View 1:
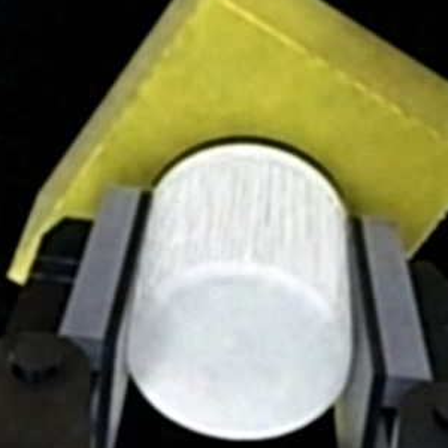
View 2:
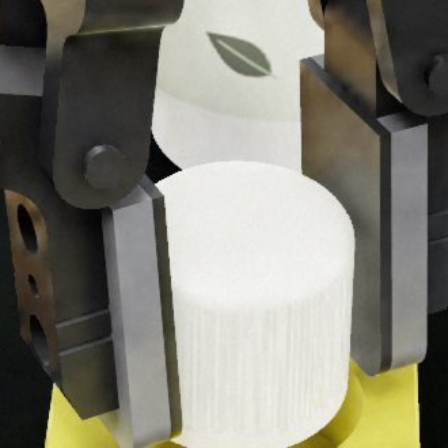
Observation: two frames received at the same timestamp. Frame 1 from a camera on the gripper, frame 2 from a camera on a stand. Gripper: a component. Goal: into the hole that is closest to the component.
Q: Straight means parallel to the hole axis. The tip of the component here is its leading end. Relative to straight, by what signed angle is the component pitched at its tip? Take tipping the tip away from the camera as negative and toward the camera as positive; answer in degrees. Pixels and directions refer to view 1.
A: +6°
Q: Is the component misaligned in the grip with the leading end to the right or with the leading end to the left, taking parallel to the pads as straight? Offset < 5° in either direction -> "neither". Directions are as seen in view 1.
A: neither
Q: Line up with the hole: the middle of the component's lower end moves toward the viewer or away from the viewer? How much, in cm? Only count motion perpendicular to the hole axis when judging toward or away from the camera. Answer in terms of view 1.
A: 0.21 cm away
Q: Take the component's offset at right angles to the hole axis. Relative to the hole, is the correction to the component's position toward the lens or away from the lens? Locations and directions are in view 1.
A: Away from the lens
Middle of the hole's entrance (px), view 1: [245, 230]
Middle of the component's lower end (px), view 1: [245, 227]
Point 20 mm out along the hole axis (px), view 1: [241, 315]
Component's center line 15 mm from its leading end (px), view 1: [241, 300]
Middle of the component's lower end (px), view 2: [235, 377]
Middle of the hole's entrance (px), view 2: [244, 401]
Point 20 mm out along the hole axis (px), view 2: [239, 275]
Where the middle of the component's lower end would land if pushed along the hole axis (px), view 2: [236, 393]
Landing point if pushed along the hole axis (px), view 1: [246, 218]
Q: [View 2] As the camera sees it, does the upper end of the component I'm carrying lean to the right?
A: Yes
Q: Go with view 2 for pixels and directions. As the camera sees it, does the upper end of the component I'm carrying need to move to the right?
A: No
